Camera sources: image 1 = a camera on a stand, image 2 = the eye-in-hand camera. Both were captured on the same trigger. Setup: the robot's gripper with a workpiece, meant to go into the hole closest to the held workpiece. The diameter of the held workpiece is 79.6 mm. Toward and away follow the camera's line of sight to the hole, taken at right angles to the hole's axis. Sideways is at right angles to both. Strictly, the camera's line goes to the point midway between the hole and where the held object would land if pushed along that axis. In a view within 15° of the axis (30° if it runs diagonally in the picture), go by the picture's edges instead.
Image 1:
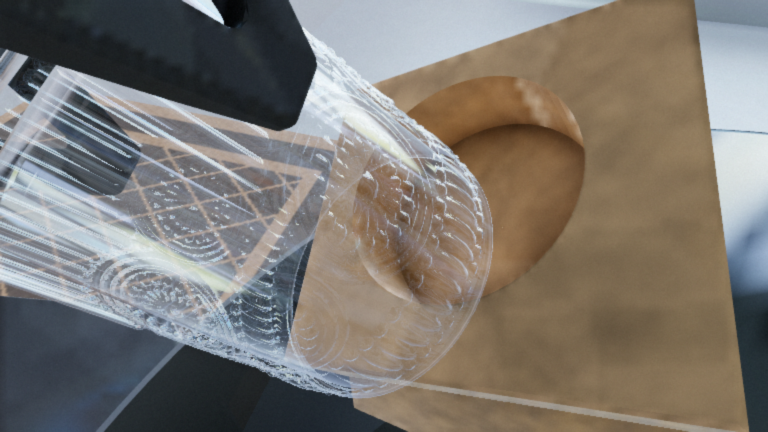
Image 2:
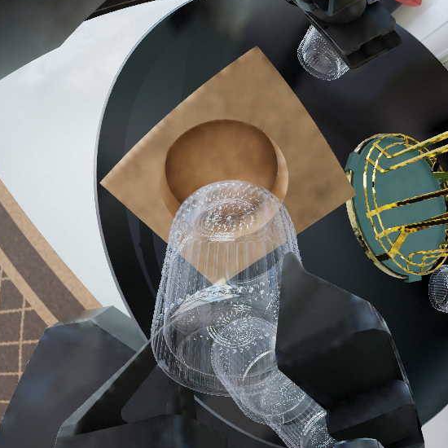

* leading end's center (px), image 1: (376, 262)
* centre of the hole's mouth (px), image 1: (450, 181)
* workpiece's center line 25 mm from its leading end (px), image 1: (318, 228)
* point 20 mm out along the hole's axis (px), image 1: (418, 149)
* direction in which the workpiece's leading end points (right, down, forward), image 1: [0.62, 0.43, 0.65]
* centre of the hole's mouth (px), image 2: (224, 183)
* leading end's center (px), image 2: (232, 236)
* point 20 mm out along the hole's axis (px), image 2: (227, 195)
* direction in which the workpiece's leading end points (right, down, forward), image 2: [0.05, -0.65, 0.76]
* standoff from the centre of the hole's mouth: 8 mm
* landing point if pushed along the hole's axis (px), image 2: (231, 230)
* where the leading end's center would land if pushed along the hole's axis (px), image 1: (390, 270)
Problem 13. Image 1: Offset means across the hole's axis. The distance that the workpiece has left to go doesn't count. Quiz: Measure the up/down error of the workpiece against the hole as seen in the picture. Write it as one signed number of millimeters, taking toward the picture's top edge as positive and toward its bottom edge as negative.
-34 mm
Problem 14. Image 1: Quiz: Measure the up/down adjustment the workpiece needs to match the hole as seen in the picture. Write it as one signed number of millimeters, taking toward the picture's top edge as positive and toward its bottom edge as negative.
+34 mm
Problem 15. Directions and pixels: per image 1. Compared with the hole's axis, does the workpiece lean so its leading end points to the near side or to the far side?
near side
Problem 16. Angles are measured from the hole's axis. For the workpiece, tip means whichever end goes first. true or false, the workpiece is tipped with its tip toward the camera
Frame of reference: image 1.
true
